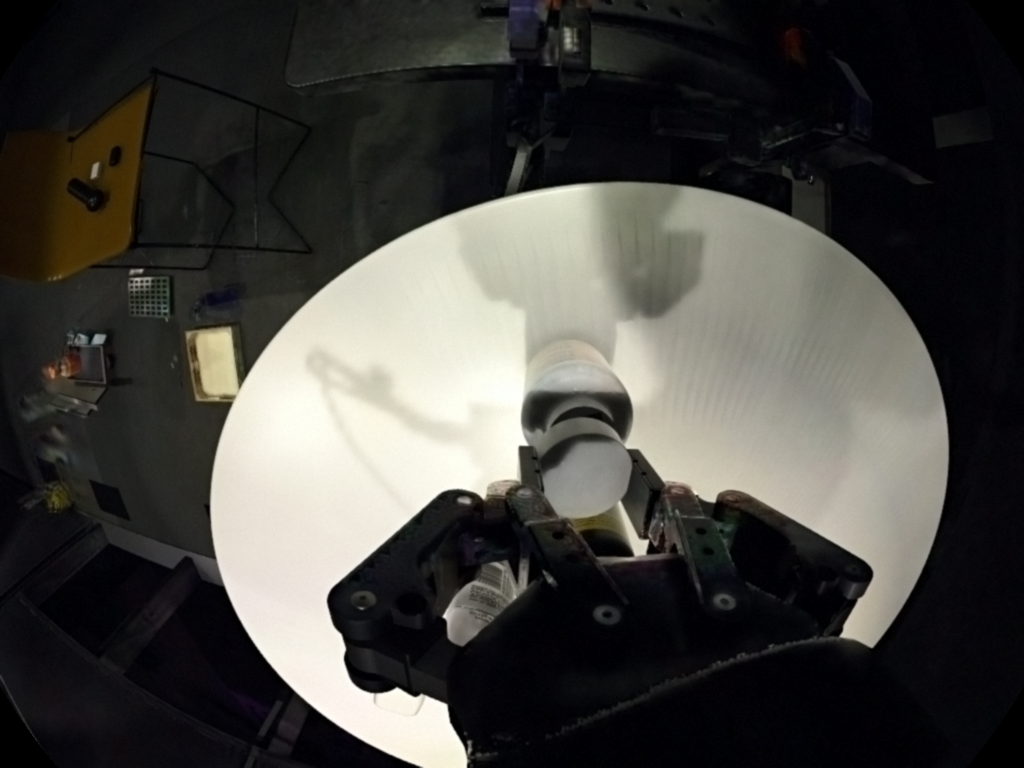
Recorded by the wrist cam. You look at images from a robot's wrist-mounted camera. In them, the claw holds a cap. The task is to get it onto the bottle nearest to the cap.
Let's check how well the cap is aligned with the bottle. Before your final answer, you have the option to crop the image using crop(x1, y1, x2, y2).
crop(460, 350, 640, 530)
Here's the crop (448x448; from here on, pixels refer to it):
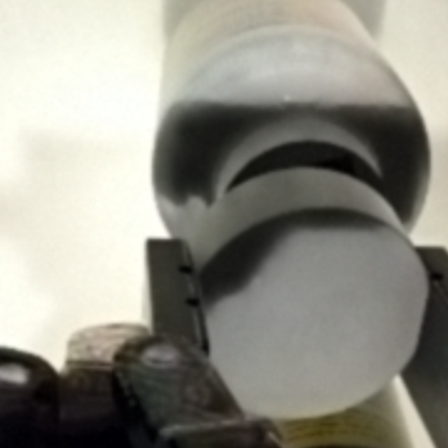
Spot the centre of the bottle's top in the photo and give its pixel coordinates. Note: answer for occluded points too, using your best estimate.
(305, 222)
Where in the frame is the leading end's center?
(294, 275)
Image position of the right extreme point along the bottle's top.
(390, 202)
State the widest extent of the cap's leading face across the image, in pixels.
234 px
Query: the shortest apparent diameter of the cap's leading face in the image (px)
197 px
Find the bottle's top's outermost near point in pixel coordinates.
(287, 142)
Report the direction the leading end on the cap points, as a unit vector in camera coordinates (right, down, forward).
[-0.03, -0.33, 0.94]
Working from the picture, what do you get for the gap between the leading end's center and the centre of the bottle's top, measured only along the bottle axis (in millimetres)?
12 mm
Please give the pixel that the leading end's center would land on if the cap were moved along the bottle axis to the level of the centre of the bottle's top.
(288, 244)
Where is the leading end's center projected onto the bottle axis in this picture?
(312, 252)
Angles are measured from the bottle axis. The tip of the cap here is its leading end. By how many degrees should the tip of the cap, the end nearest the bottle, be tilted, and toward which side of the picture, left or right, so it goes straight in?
4° to the right
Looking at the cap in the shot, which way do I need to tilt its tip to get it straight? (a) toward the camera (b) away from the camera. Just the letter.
b
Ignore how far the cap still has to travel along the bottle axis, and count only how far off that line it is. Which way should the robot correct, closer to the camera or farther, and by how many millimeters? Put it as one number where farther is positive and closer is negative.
-3 mm
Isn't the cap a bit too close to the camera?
No
